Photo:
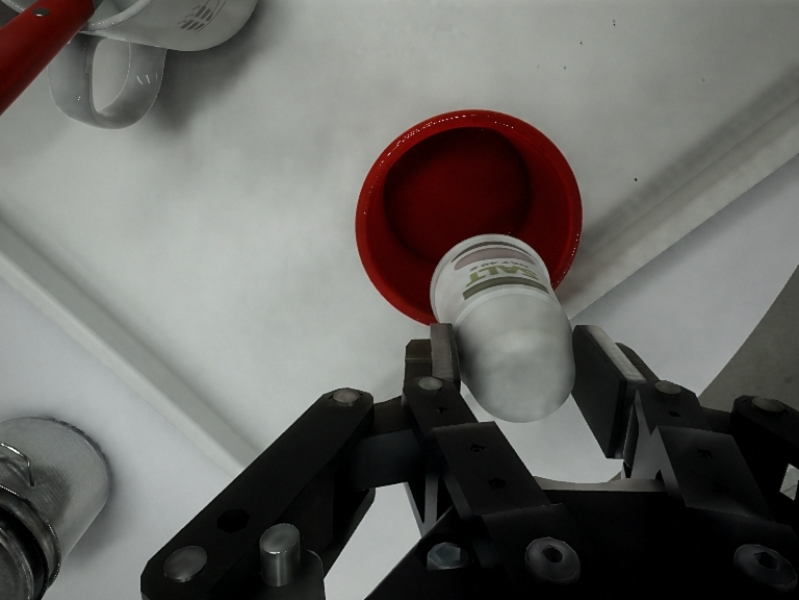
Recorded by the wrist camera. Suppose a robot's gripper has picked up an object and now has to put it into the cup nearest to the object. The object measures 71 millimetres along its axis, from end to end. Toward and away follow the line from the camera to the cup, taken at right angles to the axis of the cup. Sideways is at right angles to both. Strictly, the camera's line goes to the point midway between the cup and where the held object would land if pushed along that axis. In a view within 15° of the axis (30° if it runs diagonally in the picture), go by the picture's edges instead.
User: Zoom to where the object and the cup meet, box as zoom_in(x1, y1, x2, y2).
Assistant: zoom_in(210, 20, 660, 470)
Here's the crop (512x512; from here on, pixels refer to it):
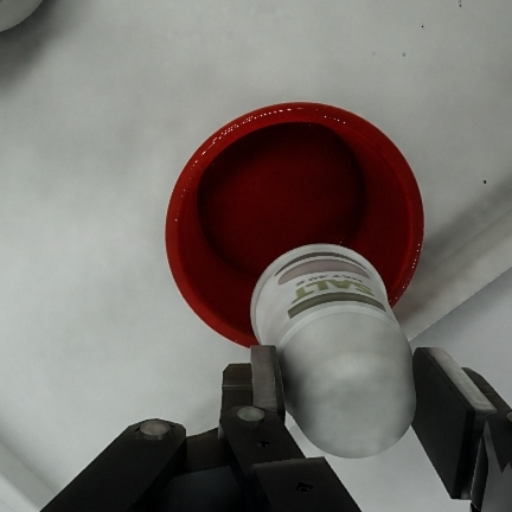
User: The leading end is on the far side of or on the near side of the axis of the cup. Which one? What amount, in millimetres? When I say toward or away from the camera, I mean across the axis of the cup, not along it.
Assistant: 21.3 mm to the far side
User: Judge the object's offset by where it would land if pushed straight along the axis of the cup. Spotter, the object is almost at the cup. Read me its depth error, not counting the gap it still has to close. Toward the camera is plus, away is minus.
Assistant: -21.3 mm
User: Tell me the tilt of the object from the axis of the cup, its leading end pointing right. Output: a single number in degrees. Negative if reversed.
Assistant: -0.3
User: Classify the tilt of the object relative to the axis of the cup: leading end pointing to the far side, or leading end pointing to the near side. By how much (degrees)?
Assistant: 0.8 deg to the near side
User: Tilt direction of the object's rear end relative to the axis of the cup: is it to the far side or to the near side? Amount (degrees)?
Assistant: 0.8 deg to the far side
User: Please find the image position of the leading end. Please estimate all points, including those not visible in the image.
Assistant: [318, 309]
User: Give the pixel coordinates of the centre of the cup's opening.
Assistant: [293, 237]
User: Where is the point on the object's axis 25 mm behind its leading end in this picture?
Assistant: [329, 338]
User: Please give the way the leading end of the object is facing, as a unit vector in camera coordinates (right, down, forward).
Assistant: [0.02, -0.36, 0.93]
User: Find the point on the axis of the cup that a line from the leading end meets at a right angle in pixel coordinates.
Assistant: [298, 250]
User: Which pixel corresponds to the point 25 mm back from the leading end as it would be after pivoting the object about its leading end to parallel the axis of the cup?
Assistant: [328, 337]
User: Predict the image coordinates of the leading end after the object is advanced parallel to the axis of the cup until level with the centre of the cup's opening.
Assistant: [311, 291]
